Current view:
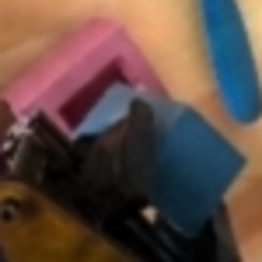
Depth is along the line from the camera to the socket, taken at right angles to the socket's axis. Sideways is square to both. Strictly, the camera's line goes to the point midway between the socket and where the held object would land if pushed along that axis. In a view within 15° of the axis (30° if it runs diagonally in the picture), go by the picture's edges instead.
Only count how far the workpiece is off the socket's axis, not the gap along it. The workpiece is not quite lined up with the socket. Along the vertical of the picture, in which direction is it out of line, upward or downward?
Downward
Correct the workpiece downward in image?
No
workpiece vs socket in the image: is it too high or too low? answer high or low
low
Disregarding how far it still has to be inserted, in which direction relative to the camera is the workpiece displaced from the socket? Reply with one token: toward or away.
away
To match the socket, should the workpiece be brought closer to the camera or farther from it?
Closer
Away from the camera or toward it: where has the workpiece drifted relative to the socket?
Away from it
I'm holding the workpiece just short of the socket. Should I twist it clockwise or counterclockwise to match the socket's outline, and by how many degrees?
Clockwise, 10 degrees.
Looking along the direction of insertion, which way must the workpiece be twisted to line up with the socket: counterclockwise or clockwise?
clockwise
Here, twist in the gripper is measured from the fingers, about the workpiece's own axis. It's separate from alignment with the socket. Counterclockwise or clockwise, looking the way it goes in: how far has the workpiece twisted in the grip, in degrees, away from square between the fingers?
counterclockwise, 6 degrees
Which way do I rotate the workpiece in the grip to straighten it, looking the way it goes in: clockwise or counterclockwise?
clockwise
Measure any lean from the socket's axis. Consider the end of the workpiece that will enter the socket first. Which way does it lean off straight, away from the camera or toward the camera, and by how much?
Away from the camera, 7°
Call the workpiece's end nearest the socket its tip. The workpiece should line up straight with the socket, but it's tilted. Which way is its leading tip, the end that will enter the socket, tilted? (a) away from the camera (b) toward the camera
a
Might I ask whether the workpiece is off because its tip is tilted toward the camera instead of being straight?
No
